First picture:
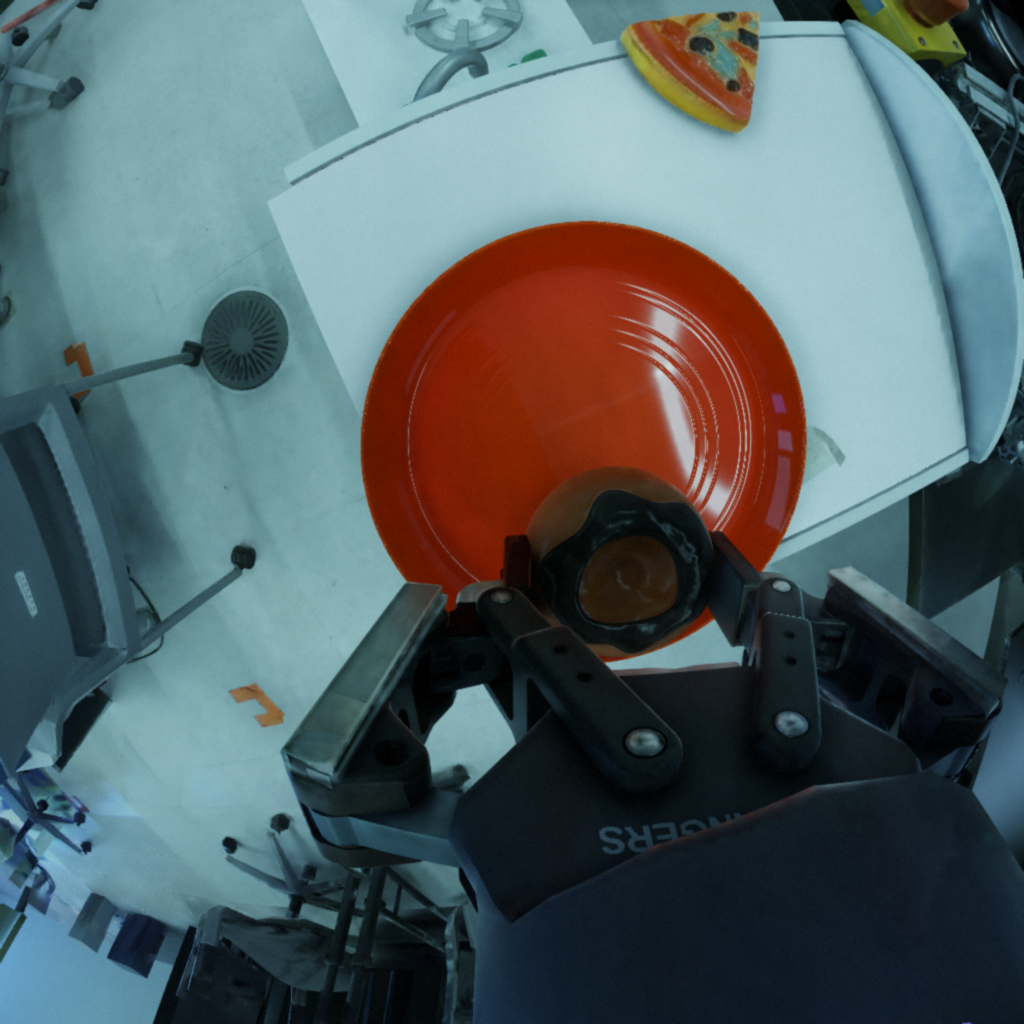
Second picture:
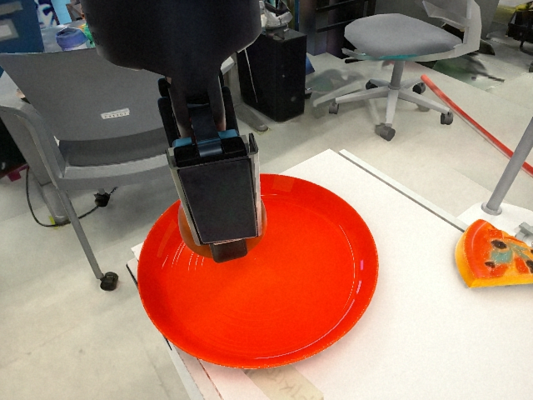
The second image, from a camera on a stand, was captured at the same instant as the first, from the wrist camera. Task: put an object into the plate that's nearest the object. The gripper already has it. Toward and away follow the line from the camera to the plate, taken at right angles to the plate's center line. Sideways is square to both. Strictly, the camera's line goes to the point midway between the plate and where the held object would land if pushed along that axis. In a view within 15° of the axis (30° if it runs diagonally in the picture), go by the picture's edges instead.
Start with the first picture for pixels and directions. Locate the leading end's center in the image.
x=612, y=554
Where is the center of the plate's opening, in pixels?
x=600, y=462
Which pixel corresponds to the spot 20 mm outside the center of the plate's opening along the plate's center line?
x=611, y=476
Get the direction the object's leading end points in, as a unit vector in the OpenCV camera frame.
[-0.02, -0.27, 0.96]
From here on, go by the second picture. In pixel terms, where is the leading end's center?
x=223, y=226
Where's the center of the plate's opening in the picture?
x=258, y=248
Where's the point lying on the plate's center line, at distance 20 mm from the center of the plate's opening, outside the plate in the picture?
x=257, y=231
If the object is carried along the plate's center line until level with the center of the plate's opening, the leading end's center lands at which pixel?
x=228, y=254
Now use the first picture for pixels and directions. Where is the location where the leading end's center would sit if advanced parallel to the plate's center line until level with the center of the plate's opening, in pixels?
x=596, y=521
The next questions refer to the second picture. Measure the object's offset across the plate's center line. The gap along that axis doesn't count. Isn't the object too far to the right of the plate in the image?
No
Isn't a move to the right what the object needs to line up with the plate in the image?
Yes
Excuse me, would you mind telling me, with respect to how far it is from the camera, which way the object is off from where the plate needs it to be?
Too near the camera
